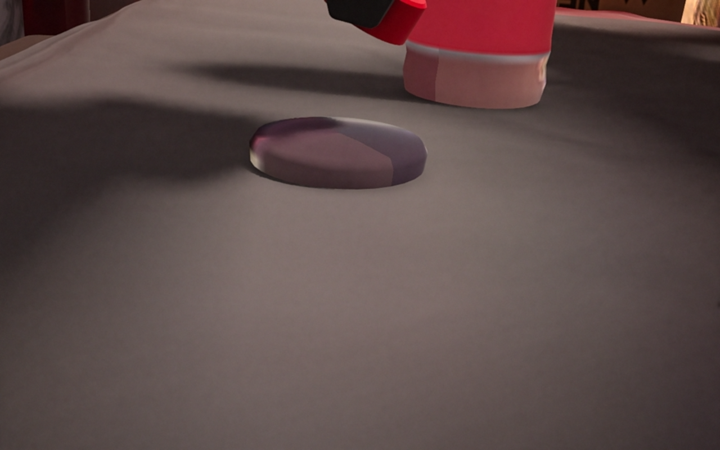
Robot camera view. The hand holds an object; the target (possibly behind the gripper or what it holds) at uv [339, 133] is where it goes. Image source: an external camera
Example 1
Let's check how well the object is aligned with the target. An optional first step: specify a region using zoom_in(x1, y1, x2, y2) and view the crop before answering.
zoom_in(240, 0, 540, 300)
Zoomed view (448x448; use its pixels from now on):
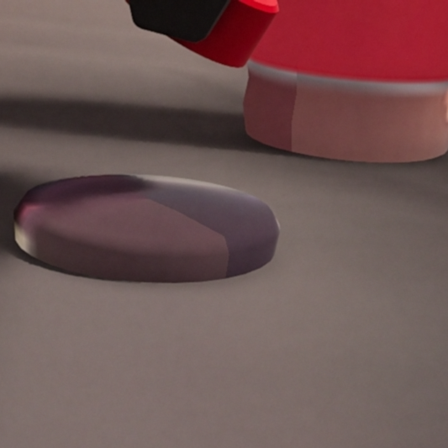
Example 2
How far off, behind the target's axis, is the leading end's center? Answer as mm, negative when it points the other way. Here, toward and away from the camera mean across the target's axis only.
14.8
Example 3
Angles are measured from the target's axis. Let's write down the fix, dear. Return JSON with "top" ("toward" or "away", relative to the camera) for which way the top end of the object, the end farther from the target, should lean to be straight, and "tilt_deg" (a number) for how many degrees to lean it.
{"top": "away", "tilt_deg": 8}
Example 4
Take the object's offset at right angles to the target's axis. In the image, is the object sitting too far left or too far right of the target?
Right
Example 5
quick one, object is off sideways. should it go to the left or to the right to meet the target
to the left
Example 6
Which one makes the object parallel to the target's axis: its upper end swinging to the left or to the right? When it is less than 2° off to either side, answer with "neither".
left
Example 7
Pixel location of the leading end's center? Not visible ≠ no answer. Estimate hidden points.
(184, 26)
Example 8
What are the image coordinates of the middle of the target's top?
(148, 199)
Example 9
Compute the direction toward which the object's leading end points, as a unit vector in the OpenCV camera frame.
[-0.50, 0.75, 0.43]
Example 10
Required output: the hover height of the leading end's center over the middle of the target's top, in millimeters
33.4
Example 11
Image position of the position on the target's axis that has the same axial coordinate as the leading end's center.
(157, 33)
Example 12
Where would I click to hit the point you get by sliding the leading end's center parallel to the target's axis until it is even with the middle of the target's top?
(173, 183)
